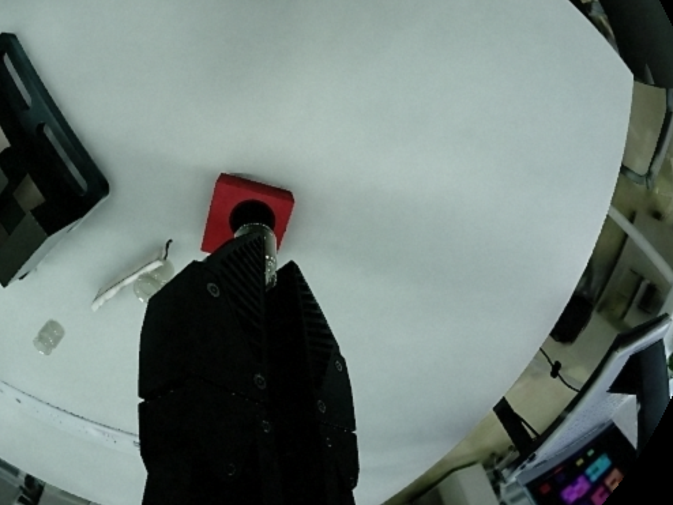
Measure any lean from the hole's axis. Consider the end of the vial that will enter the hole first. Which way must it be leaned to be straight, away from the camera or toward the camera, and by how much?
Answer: Away from the camera, 13°
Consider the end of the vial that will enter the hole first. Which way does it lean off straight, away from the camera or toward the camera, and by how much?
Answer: Toward the camera, 13°
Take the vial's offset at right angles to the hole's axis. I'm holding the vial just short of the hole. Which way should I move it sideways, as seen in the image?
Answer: Left.
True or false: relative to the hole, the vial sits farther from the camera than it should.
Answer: True
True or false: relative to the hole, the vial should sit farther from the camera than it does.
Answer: False
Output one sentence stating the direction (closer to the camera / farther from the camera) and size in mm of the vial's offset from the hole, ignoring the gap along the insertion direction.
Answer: The vial is 3.3 mm farther from the camera.
